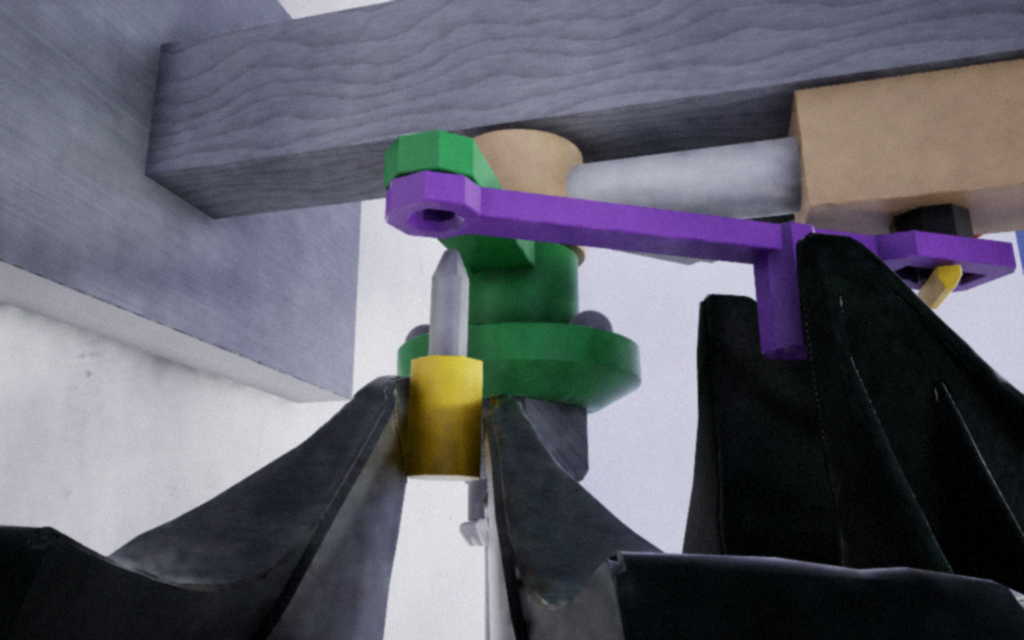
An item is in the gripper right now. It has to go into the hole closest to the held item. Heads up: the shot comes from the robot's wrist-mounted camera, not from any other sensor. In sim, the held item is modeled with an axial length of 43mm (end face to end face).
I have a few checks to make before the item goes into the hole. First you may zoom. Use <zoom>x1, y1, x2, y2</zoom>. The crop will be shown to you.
<zoom>330, 180, 560, 410</zoom>
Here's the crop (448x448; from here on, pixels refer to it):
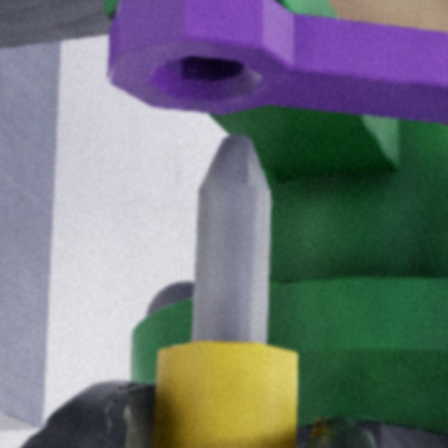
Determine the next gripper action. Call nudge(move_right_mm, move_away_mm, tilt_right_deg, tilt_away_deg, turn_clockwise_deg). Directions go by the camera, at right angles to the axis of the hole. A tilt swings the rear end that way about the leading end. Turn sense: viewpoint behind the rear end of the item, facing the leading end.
nudge(-3.3, -2.0, 1, 0, 0)
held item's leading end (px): (237, 138)
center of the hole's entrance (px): (204, 78)
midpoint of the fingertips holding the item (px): (220, 382)
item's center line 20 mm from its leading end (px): (229, 335)
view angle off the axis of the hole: 67.7 deg
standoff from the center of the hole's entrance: 5 mm
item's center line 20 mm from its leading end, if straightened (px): (233, 335)
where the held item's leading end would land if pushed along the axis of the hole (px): (237, 87)
